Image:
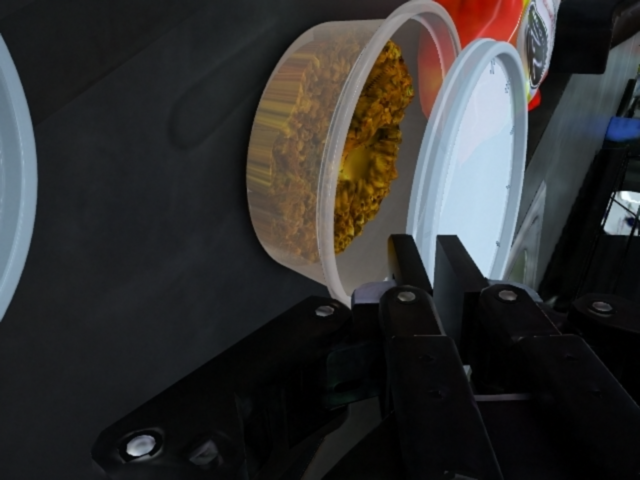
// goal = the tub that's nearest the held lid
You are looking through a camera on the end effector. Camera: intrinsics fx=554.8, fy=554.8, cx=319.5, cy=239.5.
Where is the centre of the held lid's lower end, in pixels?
x=467, y=204
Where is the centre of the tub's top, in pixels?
x=409, y=170
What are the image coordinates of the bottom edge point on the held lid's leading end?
x=440, y=355
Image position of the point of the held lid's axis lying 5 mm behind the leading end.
x=480, y=206
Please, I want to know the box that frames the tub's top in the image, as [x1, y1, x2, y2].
[327, 2, 466, 318]
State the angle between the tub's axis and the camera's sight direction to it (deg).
69
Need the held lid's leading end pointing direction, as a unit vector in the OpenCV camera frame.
[-0.85, -0.18, 0.49]
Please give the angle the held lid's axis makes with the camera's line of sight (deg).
74
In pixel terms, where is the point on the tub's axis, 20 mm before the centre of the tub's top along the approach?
x=460, y=181
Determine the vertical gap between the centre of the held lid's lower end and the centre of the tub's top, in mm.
20.8
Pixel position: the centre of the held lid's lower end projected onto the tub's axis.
x=462, y=182
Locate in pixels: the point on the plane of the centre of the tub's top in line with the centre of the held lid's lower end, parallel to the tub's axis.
x=416, y=192
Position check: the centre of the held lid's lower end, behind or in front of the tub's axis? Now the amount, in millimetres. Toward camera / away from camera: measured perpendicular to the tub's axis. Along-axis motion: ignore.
13.8 mm behind
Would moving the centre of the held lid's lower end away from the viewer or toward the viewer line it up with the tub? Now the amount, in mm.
13.8 mm toward
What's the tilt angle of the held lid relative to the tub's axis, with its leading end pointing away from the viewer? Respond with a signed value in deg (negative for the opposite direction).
1
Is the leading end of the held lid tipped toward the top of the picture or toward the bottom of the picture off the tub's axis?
down
